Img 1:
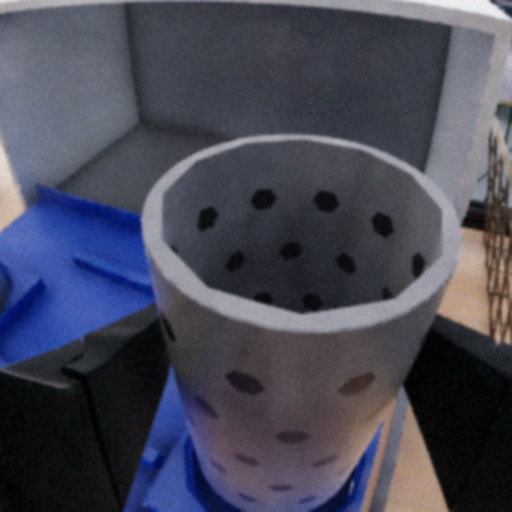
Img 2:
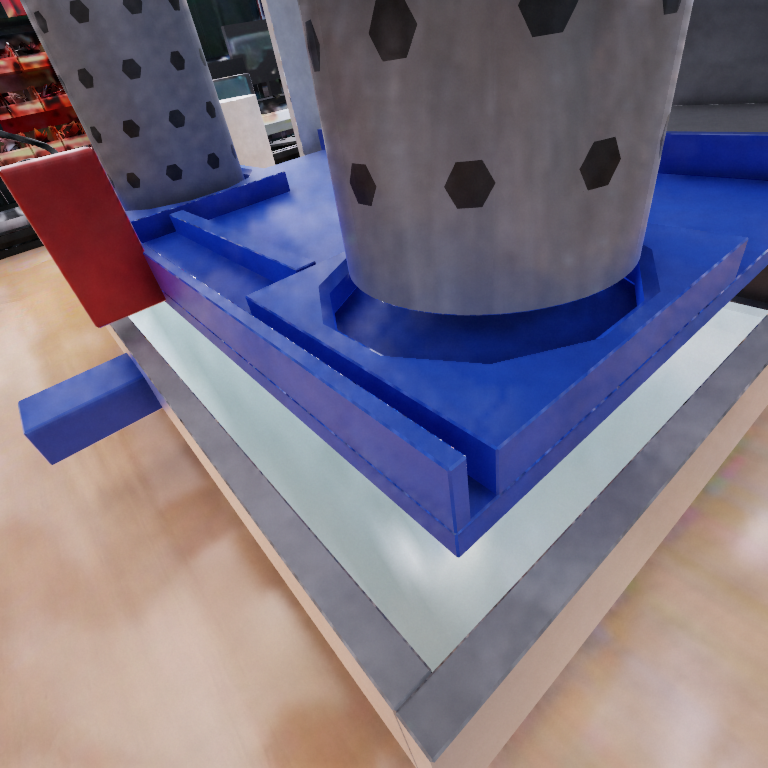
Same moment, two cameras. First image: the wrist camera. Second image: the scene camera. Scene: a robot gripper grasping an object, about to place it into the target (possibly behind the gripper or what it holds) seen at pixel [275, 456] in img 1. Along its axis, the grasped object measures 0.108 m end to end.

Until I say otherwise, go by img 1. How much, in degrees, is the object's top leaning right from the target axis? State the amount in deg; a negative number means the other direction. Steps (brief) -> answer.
Leading end at (276, 444)
50 mm back along its center line: (285, 376)
If it were straight, that would be at (283, 381)
The difference has a component of 1.5 px right
At about 3.67 px/mm, that's 1.5 / 3.67 = 0.4 mm
Its top leans asin(0.4 / 50) = 0° that way
=> 0

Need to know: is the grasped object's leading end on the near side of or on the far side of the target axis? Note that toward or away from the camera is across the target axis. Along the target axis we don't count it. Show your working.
Img 1: leading end at (276, 444), target at (275, 456)
Img 2: leading end at (484, 249), target at (475, 269)
Let g be the gap along the axis, d the offset away from img 1's camera, and s the offset to the right in img 1
s ≈ 0.2 mm
In img 1 it looks 4.8 mm out along the axis: 0.32 g + 0.95 d = 4.8
In img 2 it looks 3.8 mm out along the axis: 0.91 g + 0.36 d - 0.19 s = 3.8
Solving: g = 2.6 mm, d = 4.2 mm
=> Far side

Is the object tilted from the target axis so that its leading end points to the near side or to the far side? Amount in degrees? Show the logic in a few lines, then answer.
Leading end at (276, 444)
50 mm back along its center line: (285, 376)
If it were straight, that would be at (283, 381)
The difference has a component of 5.0 px to the far side
At about 3.09 px/mm, that's 5.0 / 3.09 = 1.6 mm
Its top leans asin(1.6 / 50) = 2° that way, so its leading end points to the near side
=> Near side, 2°
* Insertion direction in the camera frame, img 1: [0.02, 0.83, 0.55]
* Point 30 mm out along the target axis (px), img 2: (468, 102)
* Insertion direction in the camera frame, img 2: [0.16, 0.78, 0.60]
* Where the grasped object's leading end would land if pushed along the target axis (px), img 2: (484, 261)
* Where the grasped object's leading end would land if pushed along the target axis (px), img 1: (276, 446)

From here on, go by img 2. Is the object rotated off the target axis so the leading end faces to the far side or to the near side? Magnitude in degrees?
Near side, 1°
